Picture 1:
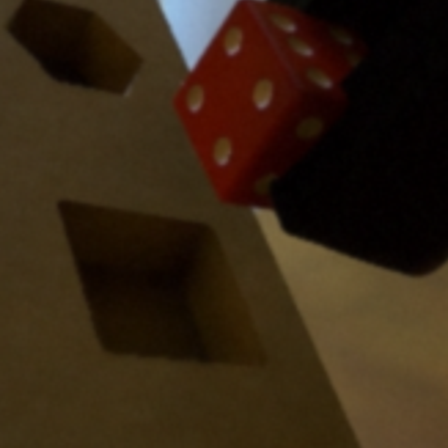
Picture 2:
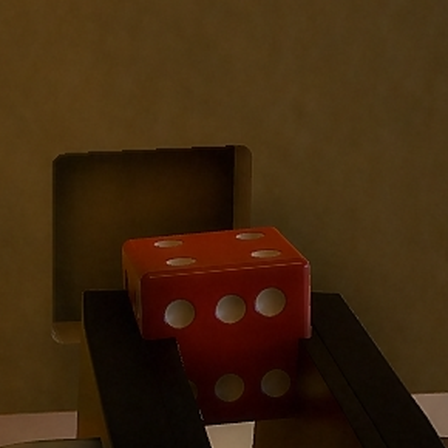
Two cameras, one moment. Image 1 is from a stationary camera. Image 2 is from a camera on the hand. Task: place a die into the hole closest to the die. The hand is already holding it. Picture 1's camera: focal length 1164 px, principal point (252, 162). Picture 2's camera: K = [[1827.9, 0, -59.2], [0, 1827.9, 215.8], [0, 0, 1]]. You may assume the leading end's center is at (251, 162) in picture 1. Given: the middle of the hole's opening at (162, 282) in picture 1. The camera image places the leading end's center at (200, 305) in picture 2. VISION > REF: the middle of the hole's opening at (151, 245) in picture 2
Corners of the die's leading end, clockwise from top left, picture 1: (167, 102), (278, 121), (335, 222), (219, 209)
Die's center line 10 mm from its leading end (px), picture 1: (302, 87)
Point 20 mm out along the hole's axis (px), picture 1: (258, 145)
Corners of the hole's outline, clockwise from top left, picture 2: (47, 154), (251, 144), (252, 334), (52, 344)
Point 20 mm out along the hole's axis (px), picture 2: (186, 292)
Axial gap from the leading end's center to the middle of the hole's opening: 1.6 cm
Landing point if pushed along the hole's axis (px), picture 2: (171, 266)
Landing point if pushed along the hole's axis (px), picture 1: (176, 269)

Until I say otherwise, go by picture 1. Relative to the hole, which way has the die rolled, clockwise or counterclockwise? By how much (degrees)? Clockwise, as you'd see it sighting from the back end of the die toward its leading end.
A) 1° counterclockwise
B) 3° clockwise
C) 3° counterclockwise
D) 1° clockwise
C

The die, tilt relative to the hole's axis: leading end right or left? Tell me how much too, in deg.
1° right

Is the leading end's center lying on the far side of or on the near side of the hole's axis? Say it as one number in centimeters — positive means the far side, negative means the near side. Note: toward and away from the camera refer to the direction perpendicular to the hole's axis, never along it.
0.3

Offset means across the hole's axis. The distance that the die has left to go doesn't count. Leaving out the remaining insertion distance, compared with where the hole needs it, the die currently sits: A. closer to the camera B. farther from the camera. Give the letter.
B

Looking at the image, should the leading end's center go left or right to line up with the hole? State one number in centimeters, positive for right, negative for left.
0.0

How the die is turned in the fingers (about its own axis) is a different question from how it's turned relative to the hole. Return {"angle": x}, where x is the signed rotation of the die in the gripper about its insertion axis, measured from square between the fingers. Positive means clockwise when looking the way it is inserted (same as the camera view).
{"angle": -5}

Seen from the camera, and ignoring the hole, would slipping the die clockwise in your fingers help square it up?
Yes
